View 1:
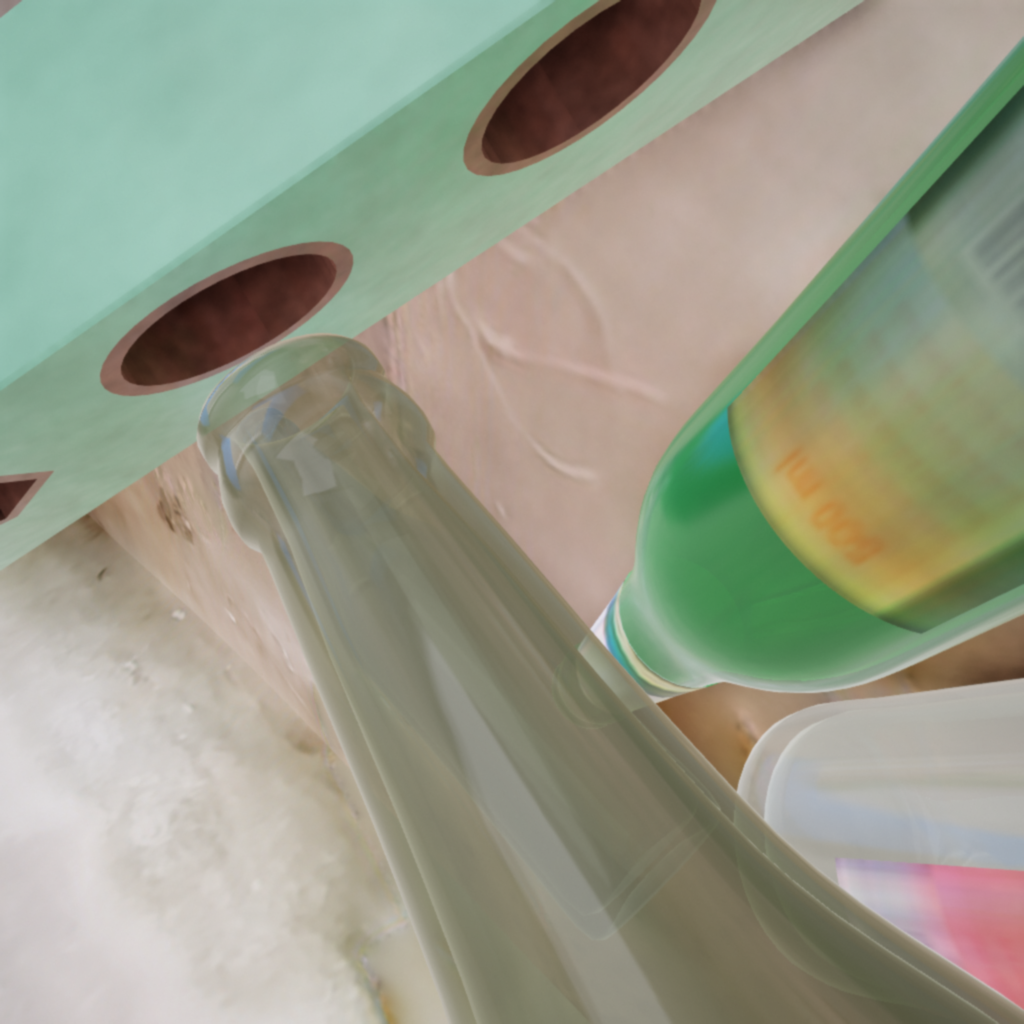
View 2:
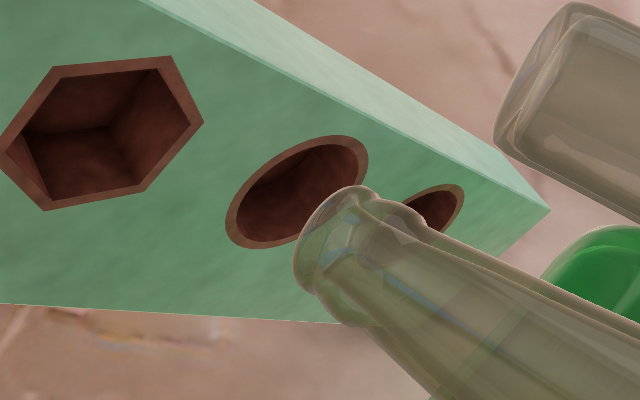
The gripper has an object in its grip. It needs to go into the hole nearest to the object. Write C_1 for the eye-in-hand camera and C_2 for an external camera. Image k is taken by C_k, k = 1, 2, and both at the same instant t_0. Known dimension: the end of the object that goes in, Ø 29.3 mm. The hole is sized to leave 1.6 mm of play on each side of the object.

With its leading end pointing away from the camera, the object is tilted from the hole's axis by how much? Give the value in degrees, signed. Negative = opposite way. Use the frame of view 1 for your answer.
20
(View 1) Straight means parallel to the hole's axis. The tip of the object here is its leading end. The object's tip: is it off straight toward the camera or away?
Away, by 20°.
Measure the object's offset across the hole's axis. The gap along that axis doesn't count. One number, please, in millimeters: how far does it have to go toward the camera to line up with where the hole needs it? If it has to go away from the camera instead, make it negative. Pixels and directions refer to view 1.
-0.7 mm
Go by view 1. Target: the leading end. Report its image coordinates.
(285, 396)
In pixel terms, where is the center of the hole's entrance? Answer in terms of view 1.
(234, 323)
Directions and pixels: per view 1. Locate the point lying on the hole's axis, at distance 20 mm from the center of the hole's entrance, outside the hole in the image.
(310, 446)
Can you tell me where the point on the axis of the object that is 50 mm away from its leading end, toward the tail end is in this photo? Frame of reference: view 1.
(477, 702)
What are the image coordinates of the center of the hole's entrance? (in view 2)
(299, 195)
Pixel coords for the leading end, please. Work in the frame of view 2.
(328, 233)
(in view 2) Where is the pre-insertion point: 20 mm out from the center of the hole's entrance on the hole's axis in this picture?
(342, 260)
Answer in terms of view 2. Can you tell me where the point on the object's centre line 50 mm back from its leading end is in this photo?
(519, 362)
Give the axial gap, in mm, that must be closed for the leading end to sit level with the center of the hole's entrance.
12.3 mm
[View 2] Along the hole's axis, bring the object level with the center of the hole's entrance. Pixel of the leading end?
(302, 194)
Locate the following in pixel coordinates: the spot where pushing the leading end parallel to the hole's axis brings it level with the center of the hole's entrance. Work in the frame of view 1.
(237, 319)
